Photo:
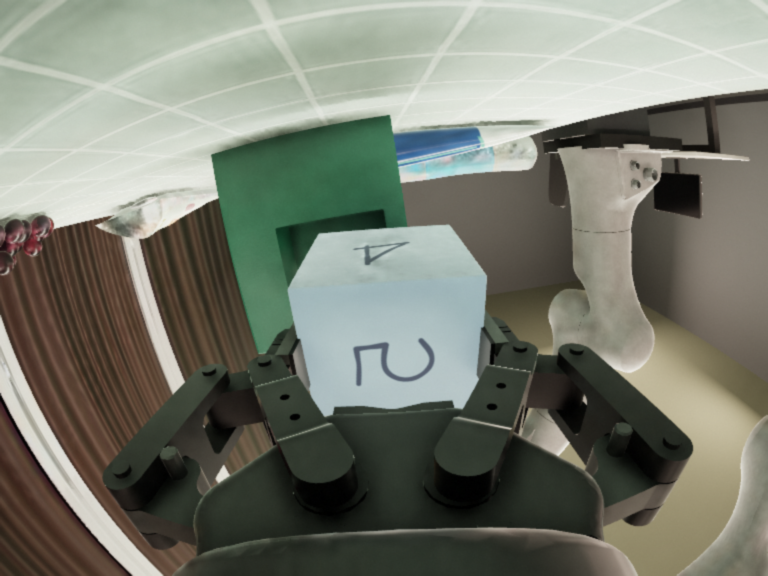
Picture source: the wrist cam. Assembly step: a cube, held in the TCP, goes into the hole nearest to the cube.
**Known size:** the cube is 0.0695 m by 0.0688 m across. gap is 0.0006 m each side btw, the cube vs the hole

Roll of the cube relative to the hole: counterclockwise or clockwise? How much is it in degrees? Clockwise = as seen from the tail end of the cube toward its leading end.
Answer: 5 degrees clockwise

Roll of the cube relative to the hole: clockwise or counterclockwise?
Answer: Clockwise

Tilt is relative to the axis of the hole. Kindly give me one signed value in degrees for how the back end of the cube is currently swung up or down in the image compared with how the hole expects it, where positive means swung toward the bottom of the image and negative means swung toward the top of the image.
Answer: +7°

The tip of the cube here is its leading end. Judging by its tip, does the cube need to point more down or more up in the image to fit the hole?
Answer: down

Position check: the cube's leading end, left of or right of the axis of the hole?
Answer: Right

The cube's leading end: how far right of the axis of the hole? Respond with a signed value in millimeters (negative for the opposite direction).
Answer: 31.6

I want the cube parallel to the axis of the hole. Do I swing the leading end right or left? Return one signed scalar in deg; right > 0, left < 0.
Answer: 0

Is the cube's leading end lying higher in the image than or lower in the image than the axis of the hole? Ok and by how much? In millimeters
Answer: 1.3 mm lower
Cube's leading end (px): [388, 288]
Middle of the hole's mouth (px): [337, 271]
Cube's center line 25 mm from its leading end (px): [389, 309]
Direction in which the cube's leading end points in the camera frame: [-0.01, -0.41, 0.91]
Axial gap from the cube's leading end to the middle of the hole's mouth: 32.7 mm
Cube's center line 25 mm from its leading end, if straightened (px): [389, 303]
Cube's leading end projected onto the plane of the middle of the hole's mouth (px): [386, 273]
